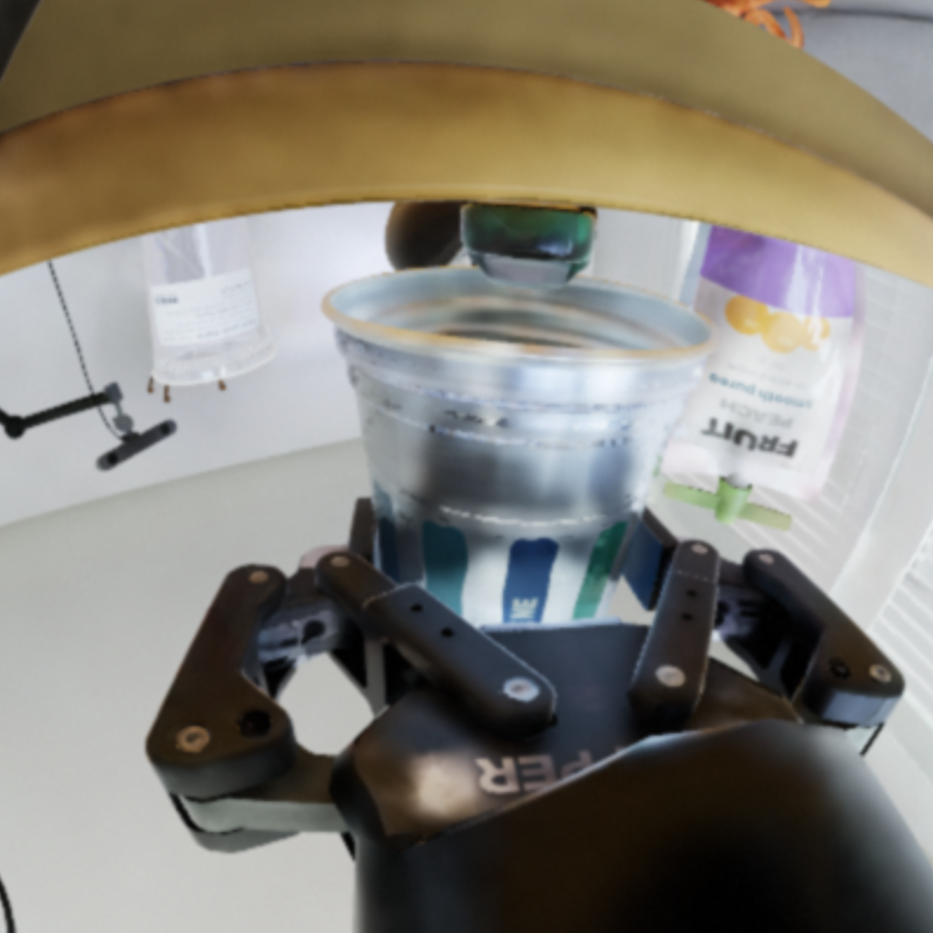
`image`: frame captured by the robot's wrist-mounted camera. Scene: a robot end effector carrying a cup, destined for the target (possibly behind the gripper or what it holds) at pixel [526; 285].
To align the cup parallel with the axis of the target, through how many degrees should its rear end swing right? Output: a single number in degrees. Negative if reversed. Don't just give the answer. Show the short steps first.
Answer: Leading end at (522, 292)
50 mm back along its center line: (508, 470)
If it were straight, that would be at (510, 468)
The difference has a component of 1.6 px left
At about 3.53 px/mm, that's 1.6 / 3.53 = 0.5 mm
Its rear end leans asin(0.5 / 50) = 1° that way, so its leading end points right
Answer: 1

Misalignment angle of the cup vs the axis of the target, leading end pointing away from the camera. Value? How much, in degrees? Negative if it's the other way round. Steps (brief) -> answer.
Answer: Leading end at (522, 292)
50 mm back along its center line: (508, 470)
If it were straight, that would be at (510, 468)
The difference has a component of 2.2 px towards the camera
At about 1.82 px/mm, that's 2.2 / 1.82 = 1.2 mm
Its rear end leans asin(1.2 / 50) = 1° that way, so its leading end points away from the camera
Answer: 1

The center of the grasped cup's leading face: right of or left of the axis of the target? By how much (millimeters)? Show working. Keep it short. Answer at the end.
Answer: Leading end at (522, 292), target at (526, 285)
Gap along the axis ≈ 2.1 mm
Pushed straight on, it lands at (523, 283)
Its miss has a component of 3.0 px left
Scale that way ≈ 4.19 px/mm
Offset = 3.0 / 4.19 = 0.7 mm
Answer: 0.7 mm left
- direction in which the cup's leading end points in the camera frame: [-0.01, -0.82, -0.58]
